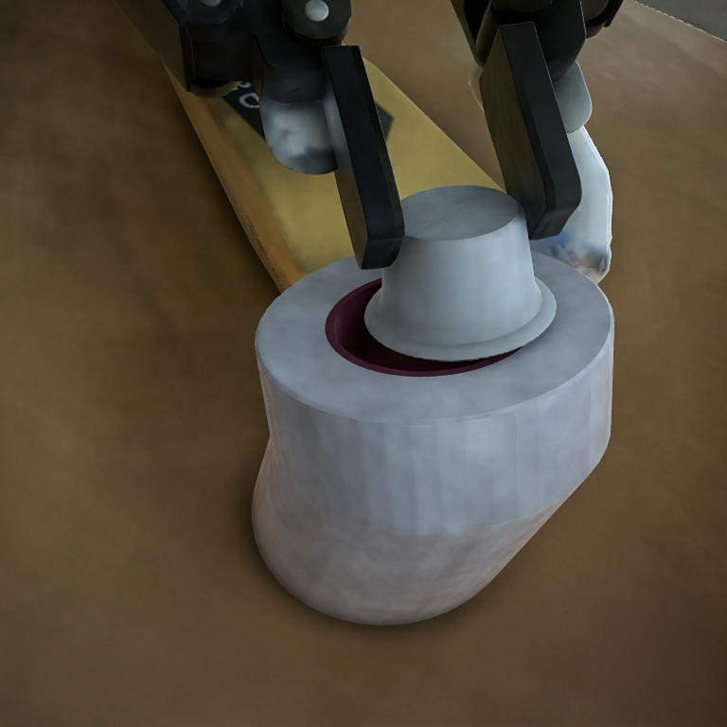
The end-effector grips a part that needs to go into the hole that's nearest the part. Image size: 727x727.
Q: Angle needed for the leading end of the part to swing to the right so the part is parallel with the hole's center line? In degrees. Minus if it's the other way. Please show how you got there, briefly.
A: Leading end at (459, 311)
20 mm back along its center line: (453, 222)
If it were straight, that would be at (454, 222)
The difference has a component of 1.4 px to the left
At about 5.16 px/mm, that's 1.4 / 5.16 = 0.3 mm
Its tail end leans asin(0.3 / 20) = 1° that way, so its leading end points to the right
=> -1
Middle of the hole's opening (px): (431, 318)
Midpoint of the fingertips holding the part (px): (468, 237)
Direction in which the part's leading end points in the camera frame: [0.11, 0.84, 0.53]
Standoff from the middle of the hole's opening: 0.8 mm
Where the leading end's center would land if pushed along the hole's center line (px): (459, 314)
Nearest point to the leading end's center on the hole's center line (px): (431, 314)
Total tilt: 1°
